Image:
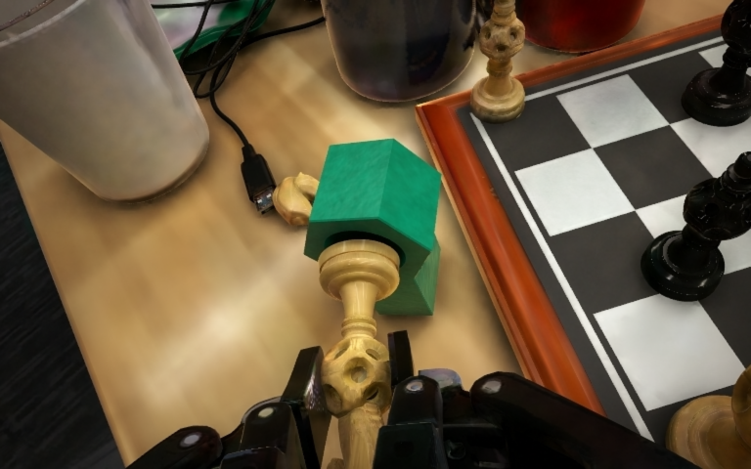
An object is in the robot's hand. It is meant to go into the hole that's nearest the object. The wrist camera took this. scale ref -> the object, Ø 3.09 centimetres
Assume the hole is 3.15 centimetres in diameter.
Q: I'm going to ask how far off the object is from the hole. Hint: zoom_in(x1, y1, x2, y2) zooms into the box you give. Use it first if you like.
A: zoom_in(220, 119, 570, 469)
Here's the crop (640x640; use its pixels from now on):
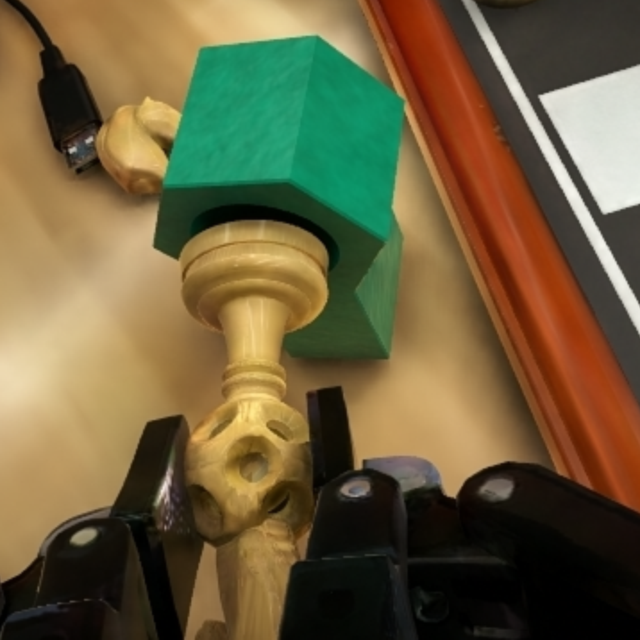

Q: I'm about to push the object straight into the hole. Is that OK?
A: Not yet. Tilt the object's tail end 11 degrees left and 6 degrees farther from the camera, pivoting on its leading end. Shift the object 1 mm right and 2 mm closer to the camera. Then slide it straight in.
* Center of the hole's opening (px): [264, 245]
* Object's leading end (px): [254, 262]
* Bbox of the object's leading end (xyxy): [179, 219, 328, 300]
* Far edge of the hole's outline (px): [257, 278]
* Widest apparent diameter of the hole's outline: 152 px
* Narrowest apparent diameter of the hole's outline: 73 px
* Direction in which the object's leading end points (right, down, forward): [-0.03, -0.81, 0.58]
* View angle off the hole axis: 62 degrees
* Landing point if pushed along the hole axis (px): [256, 248]
